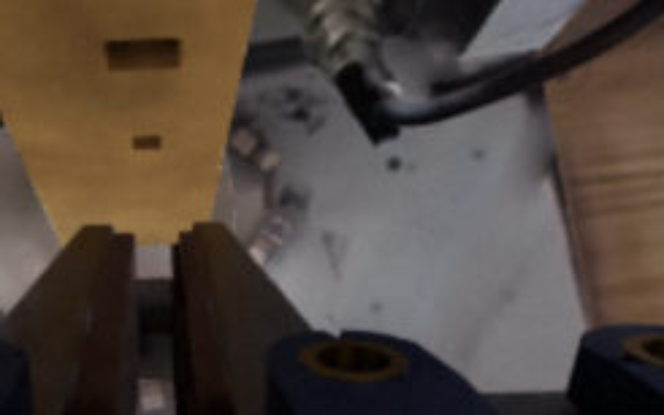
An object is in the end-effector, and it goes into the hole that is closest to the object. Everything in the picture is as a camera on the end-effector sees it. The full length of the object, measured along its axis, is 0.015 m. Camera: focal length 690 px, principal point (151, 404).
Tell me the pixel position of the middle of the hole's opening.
(142, 55)
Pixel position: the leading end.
(152, 279)
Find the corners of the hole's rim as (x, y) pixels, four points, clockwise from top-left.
(99, 41), (185, 37), (183, 68), (103, 71)
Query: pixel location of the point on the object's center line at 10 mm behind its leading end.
(155, 345)
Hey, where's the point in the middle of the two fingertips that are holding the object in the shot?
(154, 305)
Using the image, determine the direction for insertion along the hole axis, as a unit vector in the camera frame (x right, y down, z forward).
[-0.04, -1.00, 0.08]
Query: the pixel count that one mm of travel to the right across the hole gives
6.7
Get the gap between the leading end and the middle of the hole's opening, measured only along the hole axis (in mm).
33.3
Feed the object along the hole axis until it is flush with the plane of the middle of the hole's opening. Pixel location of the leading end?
(143, 67)
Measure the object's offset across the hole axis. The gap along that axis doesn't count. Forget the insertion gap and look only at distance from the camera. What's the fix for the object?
Move it toward the camera.
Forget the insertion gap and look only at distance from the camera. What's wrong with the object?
Too far from the camera.
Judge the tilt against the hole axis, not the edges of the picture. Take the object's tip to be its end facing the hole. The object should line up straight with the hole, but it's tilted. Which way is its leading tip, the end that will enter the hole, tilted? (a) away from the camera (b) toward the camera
b
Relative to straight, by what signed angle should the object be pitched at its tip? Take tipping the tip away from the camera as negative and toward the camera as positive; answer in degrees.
-4°
